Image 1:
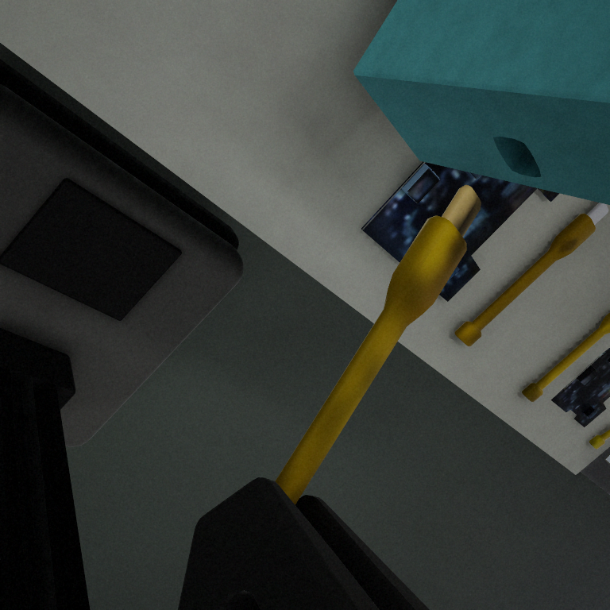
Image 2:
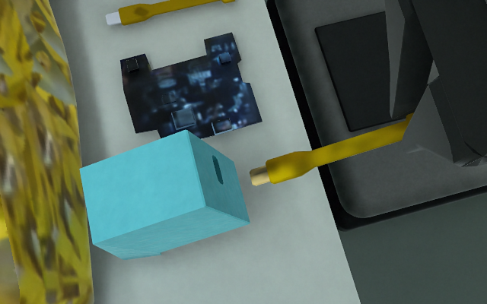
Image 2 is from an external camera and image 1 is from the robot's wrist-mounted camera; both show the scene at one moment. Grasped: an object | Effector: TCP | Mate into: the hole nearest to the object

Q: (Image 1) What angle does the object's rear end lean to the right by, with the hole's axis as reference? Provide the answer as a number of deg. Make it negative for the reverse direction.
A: -0.7

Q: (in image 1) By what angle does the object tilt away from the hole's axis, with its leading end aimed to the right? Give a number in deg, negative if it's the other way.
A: 0.7

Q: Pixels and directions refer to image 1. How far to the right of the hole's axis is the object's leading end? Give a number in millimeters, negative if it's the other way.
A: -3.2

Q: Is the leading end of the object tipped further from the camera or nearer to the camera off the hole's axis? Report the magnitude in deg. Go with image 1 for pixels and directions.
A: further, 1.0°

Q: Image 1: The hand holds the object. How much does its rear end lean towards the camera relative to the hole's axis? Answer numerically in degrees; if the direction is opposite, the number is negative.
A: 1.0

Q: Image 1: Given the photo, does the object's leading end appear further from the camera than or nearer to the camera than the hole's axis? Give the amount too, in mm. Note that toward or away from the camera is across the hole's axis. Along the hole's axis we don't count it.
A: nearer, 7.7 mm

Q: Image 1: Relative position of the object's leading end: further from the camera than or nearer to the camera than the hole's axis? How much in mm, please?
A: nearer, 7.7 mm
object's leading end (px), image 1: (473, 194)
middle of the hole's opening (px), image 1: (517, 157)
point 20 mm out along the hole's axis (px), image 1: (459, 253)
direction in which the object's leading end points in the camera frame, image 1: [0.54, -0.84, 0.06]
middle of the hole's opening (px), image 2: (217, 169)
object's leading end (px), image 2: (251, 178)
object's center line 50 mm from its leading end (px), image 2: (381, 137)
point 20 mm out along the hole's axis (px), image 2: (265, 153)
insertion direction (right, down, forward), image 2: [-0.92, 0.32, 0.21]
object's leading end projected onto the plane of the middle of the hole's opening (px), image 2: (221, 188)
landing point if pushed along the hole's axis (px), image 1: (511, 130)

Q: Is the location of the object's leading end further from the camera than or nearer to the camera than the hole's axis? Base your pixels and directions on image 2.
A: nearer

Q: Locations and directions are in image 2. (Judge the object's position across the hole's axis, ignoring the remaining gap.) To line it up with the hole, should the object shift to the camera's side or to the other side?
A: the other side
